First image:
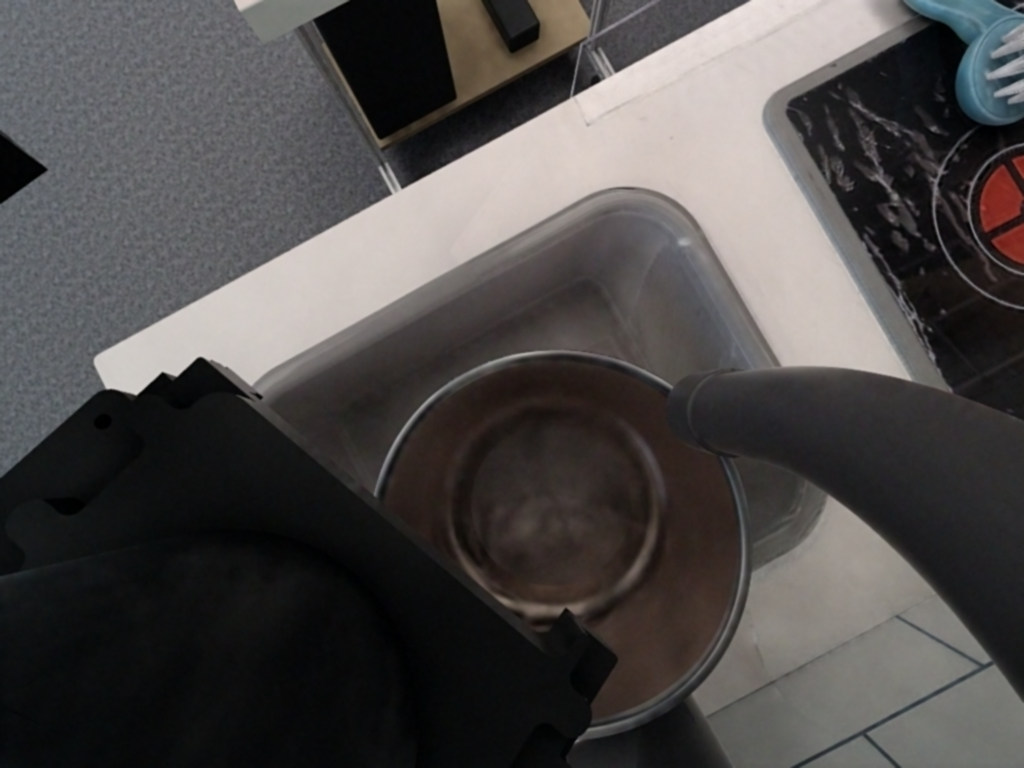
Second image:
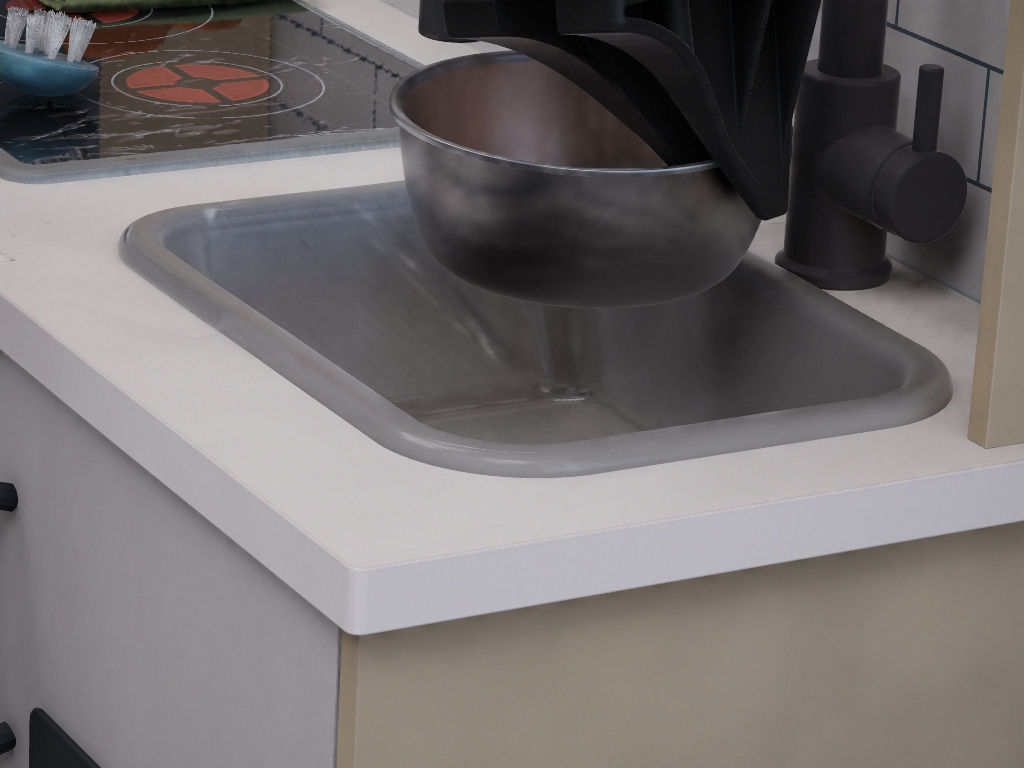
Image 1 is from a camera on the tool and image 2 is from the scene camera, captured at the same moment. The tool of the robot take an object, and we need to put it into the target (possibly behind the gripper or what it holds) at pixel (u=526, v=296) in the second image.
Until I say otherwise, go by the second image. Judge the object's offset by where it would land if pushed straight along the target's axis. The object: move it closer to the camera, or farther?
Closer
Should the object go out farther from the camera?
No
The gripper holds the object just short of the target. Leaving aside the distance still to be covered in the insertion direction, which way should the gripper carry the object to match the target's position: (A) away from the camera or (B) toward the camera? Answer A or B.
B
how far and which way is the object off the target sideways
16.5 mm right
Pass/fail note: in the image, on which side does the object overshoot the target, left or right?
Right
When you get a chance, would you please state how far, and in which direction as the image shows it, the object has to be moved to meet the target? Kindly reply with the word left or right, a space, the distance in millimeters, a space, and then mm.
left 16.5 mm
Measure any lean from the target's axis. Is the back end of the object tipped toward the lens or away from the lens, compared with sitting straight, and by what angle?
Toward the lens, 1.6°
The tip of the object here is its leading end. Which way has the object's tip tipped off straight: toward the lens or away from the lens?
Away from the lens, by 1.6°.
